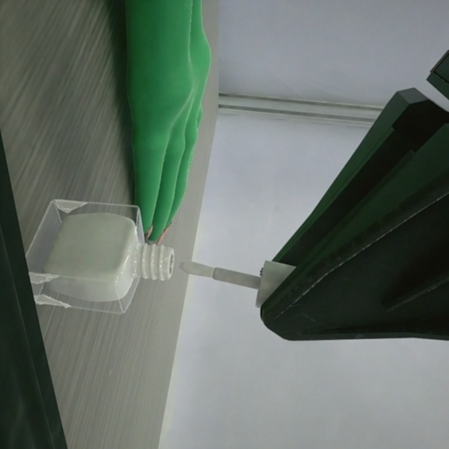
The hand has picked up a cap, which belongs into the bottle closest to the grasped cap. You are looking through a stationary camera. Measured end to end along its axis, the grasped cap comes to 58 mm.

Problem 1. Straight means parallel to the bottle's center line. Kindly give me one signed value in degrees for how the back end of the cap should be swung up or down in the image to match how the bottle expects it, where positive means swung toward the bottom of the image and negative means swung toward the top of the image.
-6.5°
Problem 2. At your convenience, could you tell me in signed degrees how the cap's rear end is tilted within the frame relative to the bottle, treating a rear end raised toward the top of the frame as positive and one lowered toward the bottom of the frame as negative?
-6.5°
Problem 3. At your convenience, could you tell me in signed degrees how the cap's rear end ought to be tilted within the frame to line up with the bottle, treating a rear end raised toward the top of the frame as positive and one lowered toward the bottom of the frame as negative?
+6.5°
